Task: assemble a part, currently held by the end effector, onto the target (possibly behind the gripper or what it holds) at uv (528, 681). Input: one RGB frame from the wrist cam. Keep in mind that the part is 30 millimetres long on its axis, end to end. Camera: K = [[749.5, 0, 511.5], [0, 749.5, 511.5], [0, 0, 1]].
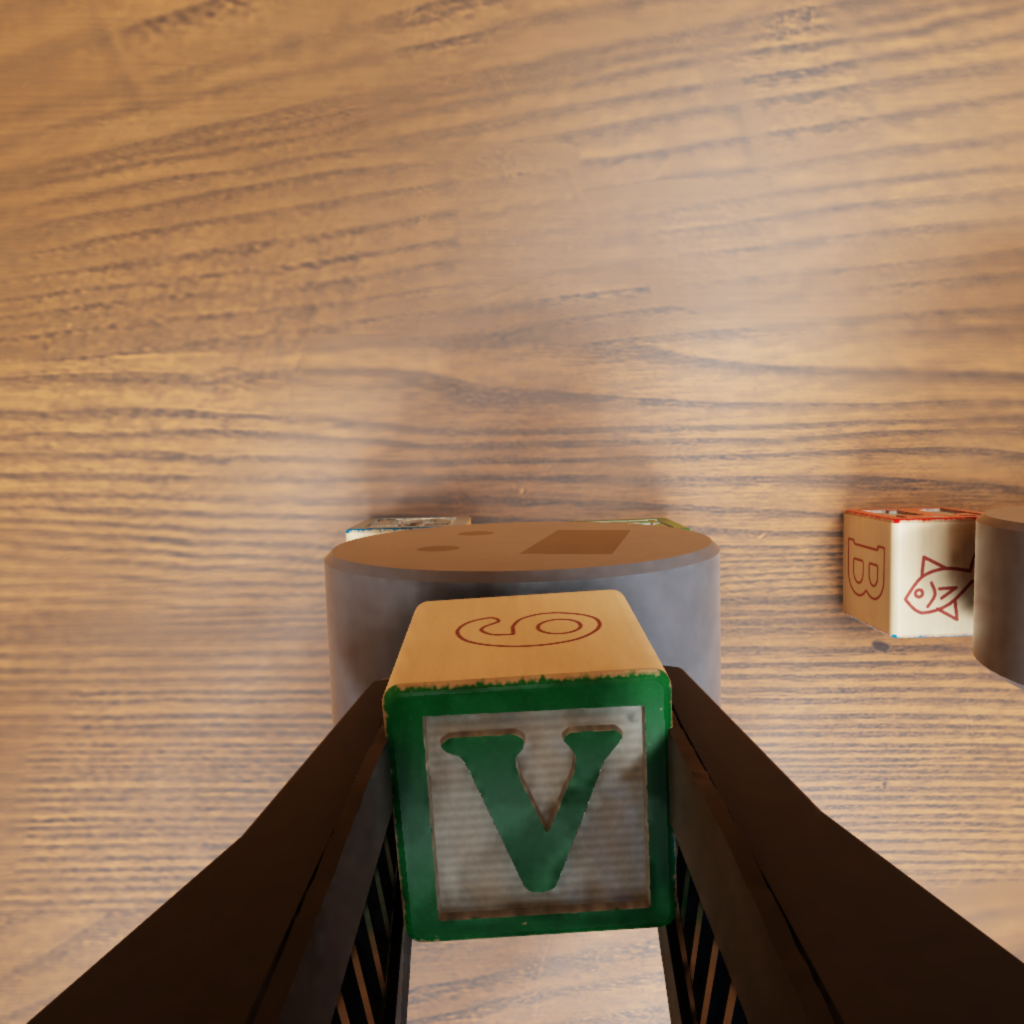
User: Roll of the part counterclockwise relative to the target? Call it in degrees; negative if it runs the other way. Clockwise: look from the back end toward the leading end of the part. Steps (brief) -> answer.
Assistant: Across its leading end, its midline runs from (422, 699) to (628, 686)
Matched to the target, that would run from (422, 696) to (628, 689)
So it's rolled about 2° counterclockwise
Final answer: 2

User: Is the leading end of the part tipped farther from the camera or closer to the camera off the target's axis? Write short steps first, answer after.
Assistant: If it were straight, the part would be seen about 19° from end-on
It's seen about 24° from end-on
Its back end leans 24 - 19 = 5° farther from the camera, so its leading end points closer to the camera
Final answer: Closer

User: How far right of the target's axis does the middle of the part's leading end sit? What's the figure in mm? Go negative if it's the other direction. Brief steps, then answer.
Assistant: Leading end at (525, 692), target at (528, 681)
Gap along the axis ≈ 5.2 mm
Pushed straight on, it lands at (524, 681)
Its miss has a component of 3.7 px left
Scale that way ≈ 6.69 px/mm
Offset = 3.7 / 6.69 = 0.6 mm
Final answer: -0.6

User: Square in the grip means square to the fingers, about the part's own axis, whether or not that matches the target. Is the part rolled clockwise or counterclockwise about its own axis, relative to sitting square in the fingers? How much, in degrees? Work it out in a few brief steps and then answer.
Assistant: Across its leading end, its midline runs from (422, 699) to (628, 686)
Square in the fingers, that would run from (422, 697) to (628, 687)
So it's rolled about 1° counterclockwise
Final answer: 1° counterclockwise

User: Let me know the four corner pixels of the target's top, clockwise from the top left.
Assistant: (466, 577), (583, 573), (588, 783), (474, 786)

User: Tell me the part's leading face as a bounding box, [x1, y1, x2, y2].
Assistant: [413, 586, 631, 793]

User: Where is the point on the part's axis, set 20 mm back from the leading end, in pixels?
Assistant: (530, 764)

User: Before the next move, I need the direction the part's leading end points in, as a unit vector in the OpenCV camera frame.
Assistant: [-0.01, -0.18, 0.98]
